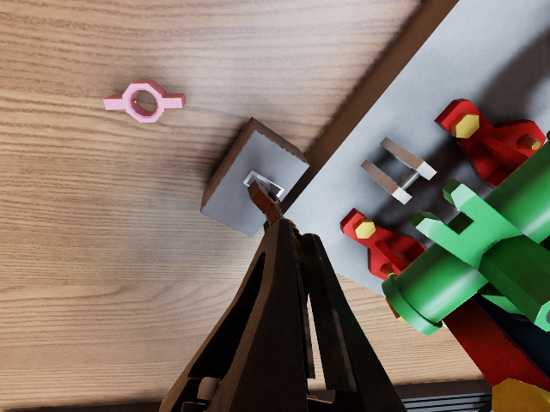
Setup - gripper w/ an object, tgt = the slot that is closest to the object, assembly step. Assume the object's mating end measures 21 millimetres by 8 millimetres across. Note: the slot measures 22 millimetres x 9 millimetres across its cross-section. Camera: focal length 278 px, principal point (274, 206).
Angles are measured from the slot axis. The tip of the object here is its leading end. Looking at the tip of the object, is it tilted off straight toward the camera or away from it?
Away
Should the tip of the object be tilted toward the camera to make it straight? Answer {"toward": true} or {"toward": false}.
{"toward": true}
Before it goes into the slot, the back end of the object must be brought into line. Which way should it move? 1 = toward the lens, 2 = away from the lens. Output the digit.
2
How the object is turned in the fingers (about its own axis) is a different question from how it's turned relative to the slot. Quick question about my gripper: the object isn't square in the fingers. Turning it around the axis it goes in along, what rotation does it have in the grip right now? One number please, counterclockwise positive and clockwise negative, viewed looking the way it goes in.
-15°
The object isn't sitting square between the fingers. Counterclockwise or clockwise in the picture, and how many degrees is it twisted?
Clockwise, 15°
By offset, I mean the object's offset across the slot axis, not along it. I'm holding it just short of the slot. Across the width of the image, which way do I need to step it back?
To the right.
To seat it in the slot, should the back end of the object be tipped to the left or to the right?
left
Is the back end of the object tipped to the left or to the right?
right
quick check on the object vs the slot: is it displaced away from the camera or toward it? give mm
away from the camera, 2.2 mm
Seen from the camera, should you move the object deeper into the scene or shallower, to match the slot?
Shallower
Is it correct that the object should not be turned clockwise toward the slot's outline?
Yes
